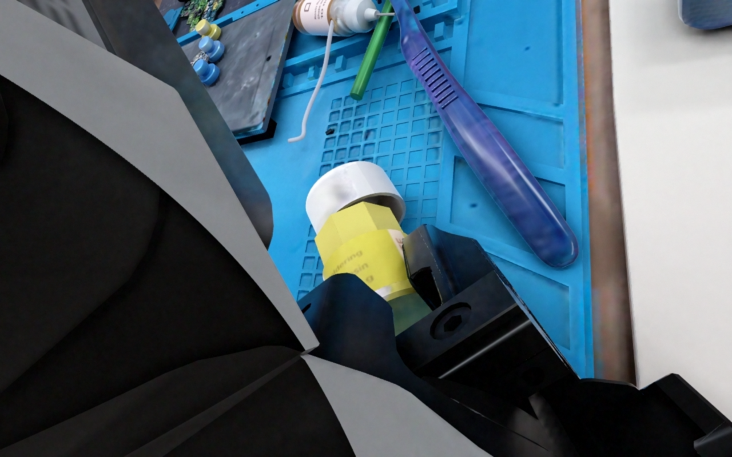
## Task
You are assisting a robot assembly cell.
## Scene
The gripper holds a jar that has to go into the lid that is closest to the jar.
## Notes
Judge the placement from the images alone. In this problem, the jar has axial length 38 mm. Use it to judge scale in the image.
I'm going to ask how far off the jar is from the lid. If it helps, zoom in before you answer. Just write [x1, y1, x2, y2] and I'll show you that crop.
[200, 110, 420, 330]
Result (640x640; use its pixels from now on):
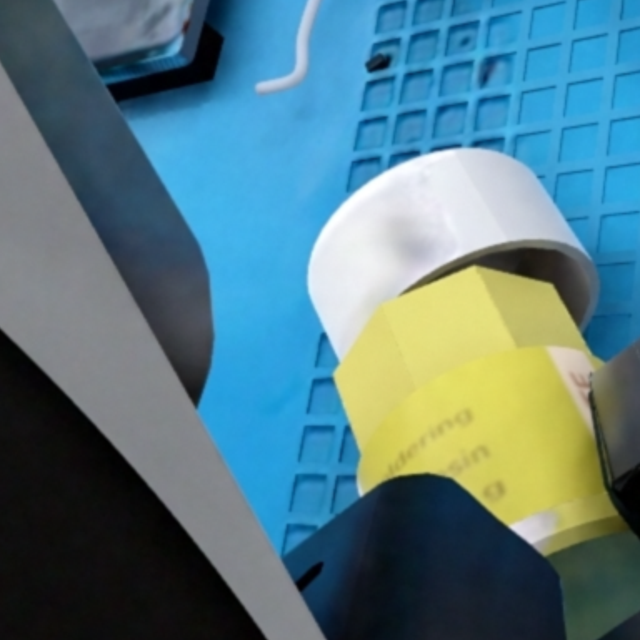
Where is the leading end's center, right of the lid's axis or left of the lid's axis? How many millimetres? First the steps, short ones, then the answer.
Leading end at (453, 357), lid at (478, 337)
Gap along the axis ≈ 2.8 mm
Pushed straight in, it lands at (444, 340)
Its miss has a component of 31.7 px left
Scale that way ≈ 7.93 px/mm
Offset = 31.7 / 7.93 = 4.0 mm
Answer: left, 4.0 mm
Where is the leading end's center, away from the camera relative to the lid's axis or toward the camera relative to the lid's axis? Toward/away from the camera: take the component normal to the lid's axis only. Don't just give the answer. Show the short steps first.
Leading end at (453, 357), lid at (478, 337)
Gap along the axis ≈ 2.8 mm
Pushed straight in, it lands at (444, 340)
Its miss has a component of 13.0 px toward the camera
Scale that way ≈ 4.28 px/mm
Offset = 13.0 / 4.28 = 3.0 mm
Answer: toward
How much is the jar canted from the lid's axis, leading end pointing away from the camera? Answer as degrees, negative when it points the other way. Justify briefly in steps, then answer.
If it were straight, the jar would be seen about 58° from end-on
It's seen about 52° from end-on
Its rear end leans 58 - 52 = 6° toward the camera, so its leading end points away from the camera
Answer: 6
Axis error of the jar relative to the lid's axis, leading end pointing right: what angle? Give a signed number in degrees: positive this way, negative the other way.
3
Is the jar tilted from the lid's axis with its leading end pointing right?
yes
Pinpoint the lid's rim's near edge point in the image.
(444, 271)
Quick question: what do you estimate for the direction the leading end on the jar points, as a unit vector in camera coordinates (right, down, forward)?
[-0.34, -0.71, 0.62]
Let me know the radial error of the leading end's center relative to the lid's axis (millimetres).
5.0 mm
